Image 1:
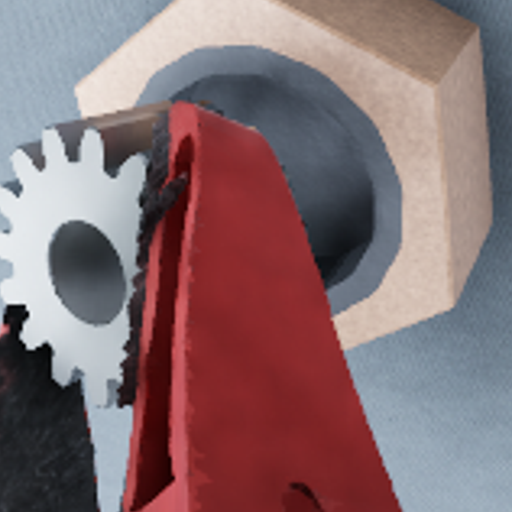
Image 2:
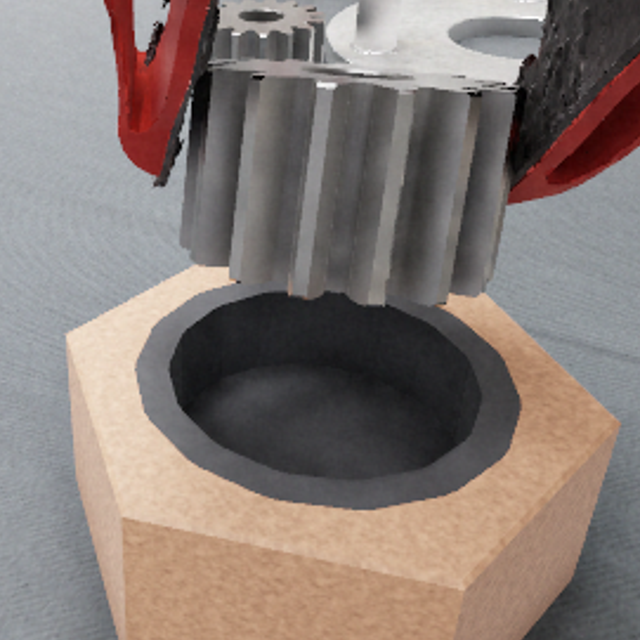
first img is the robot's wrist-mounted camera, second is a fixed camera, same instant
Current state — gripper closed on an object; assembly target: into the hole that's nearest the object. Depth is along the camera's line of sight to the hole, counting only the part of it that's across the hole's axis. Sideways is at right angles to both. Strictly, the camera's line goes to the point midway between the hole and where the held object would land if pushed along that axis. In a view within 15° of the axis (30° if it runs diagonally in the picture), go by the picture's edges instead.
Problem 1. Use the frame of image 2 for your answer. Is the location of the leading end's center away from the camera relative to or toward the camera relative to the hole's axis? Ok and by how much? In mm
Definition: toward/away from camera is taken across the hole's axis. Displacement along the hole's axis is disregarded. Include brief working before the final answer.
Image 2: leading end at (330, 258), hole at (320, 372)
Image 1: leading end at (196, 229), hole at (255, 191)
Let g be the gap along the axis, d the offset away from image 2's camera, and s the offset to the right in image 2
s ≈ -0.2 mm
In image 2 it looks 15.9 mm out along the axis: 0.8 g + 0.6 d = 15.9
In image 1 it looks -2.7 mm across the axis (right is positive): -0.99 d + 0.16 s = -2.7
Solving: g = 17.9 mm, d = 2.7 mm
Answer: 2.7 mm away
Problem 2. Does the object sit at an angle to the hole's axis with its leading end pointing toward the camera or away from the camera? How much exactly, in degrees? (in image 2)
16 degrees toward
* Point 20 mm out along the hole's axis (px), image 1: (201, 248)
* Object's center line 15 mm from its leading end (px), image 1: (134, 253)
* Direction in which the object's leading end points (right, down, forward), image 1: [0.67, -0.26, 0.69]
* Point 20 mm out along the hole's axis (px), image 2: (332, 255)
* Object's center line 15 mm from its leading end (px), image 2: (344, 152)
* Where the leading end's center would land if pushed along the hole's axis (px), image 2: (320, 360)
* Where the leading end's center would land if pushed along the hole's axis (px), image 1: (244, 180)
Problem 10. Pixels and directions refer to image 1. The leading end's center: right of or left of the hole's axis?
Left
